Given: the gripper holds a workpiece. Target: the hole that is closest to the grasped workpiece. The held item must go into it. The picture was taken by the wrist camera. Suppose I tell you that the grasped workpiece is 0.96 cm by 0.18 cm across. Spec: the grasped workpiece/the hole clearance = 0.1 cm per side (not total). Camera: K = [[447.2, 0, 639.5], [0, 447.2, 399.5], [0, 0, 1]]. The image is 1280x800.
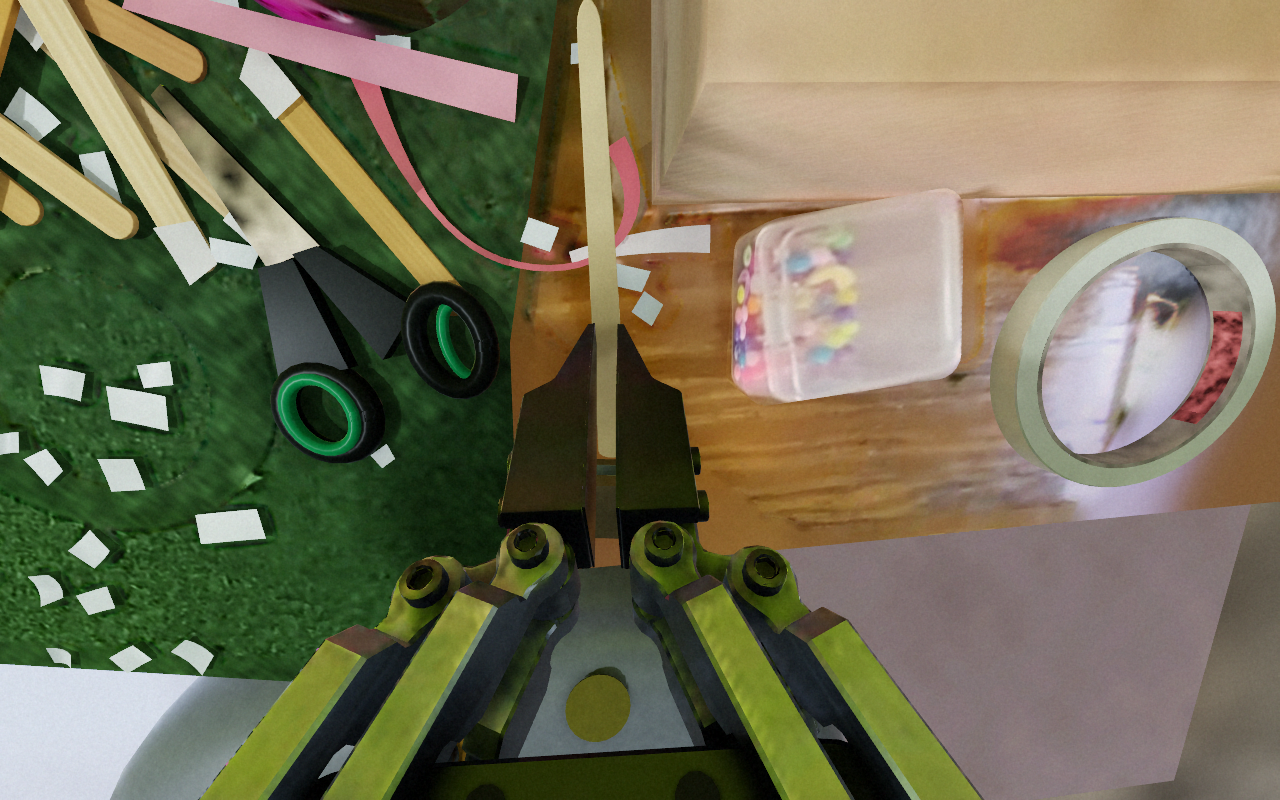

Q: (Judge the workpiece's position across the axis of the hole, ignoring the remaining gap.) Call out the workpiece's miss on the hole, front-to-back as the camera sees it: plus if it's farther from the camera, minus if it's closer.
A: +2.8 mm
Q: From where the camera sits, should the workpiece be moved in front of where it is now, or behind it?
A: in front
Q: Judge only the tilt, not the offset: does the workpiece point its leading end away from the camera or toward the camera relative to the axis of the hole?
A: Toward
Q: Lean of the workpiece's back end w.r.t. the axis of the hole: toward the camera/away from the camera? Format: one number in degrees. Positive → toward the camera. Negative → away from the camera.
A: -5.4
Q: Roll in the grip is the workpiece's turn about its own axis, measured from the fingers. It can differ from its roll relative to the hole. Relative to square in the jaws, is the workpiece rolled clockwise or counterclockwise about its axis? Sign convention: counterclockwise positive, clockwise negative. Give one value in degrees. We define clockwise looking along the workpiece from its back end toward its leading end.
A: 4.8
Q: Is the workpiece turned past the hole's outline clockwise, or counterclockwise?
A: counterclockwise
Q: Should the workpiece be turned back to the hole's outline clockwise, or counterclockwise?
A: clockwise
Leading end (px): (613, 455)
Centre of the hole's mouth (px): (600, 469)
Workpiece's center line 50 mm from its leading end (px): (605, 318)
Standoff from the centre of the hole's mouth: 3.1 mm
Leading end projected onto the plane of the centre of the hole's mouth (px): (613, 461)
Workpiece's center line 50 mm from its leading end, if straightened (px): (606, 328)
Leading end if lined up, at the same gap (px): (600, 463)
